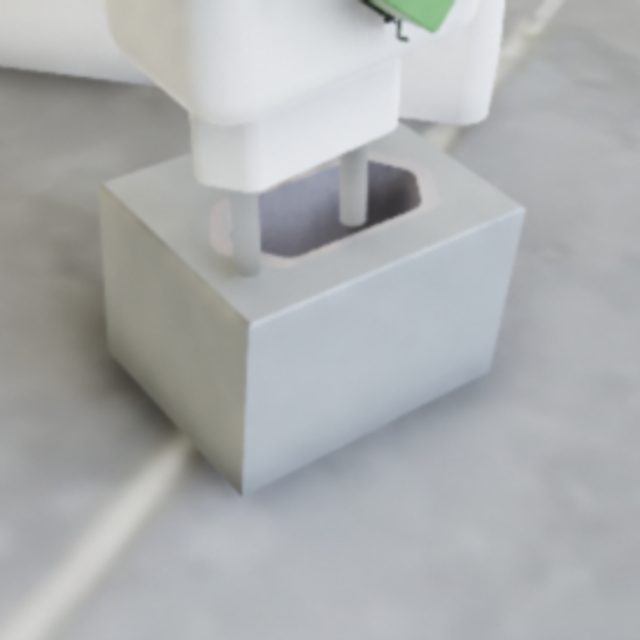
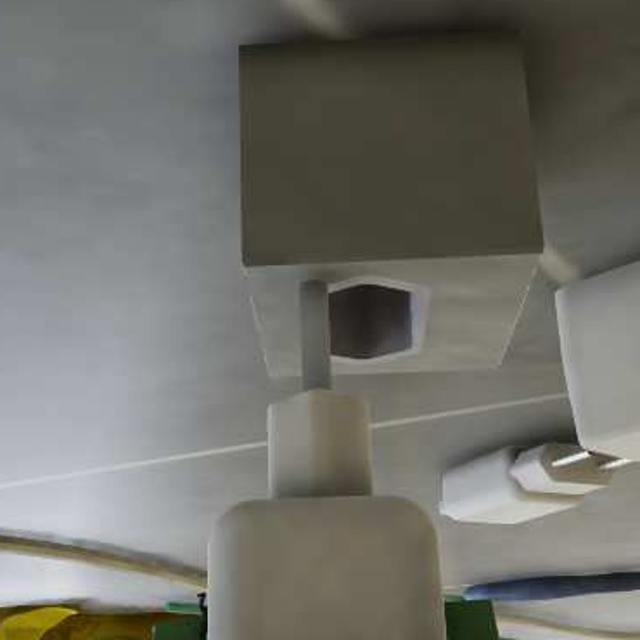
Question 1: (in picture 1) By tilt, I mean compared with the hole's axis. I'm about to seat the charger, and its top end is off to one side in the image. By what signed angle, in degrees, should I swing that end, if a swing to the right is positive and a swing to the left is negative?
4°

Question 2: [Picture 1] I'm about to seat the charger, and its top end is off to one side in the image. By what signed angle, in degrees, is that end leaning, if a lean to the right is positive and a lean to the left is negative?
-4°

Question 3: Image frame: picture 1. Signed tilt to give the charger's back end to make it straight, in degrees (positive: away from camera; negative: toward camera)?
+3°

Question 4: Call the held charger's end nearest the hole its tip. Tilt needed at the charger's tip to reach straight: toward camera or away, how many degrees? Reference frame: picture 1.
Toward, 3°

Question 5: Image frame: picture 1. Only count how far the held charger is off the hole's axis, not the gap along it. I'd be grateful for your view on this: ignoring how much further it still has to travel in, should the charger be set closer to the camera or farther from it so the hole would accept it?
farther

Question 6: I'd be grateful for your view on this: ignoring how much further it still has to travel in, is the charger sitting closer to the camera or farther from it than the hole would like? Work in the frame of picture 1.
closer

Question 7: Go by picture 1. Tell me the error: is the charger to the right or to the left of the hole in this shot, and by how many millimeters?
To the left, 3.2 millimeters

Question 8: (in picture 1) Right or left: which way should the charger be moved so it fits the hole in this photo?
right
